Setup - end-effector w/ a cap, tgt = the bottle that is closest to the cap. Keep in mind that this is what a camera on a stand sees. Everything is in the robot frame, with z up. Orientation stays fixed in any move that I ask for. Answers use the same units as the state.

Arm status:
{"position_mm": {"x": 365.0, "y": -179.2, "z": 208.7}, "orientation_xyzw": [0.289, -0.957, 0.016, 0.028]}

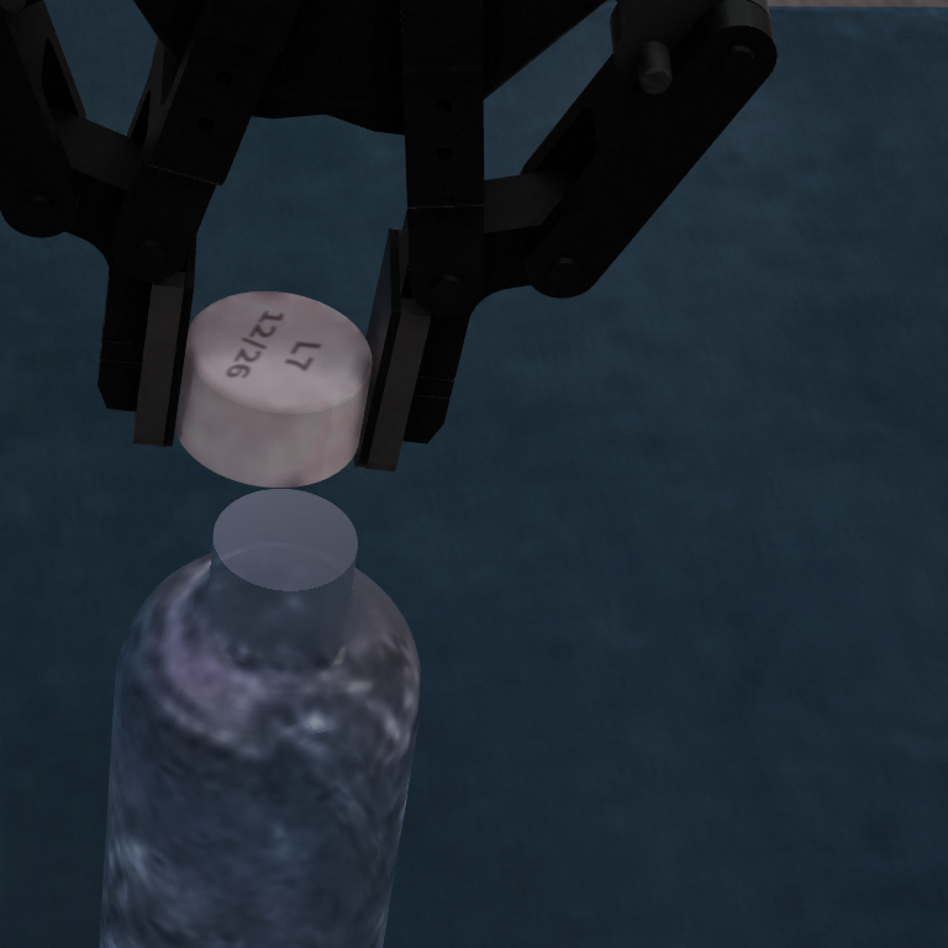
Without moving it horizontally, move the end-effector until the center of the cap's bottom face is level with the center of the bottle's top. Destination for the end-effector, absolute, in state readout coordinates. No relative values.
{"x": 365.0, "y": -179.2, "z": 177.3}
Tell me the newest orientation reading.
[0.289, -0.957, 0.016, 0.028]
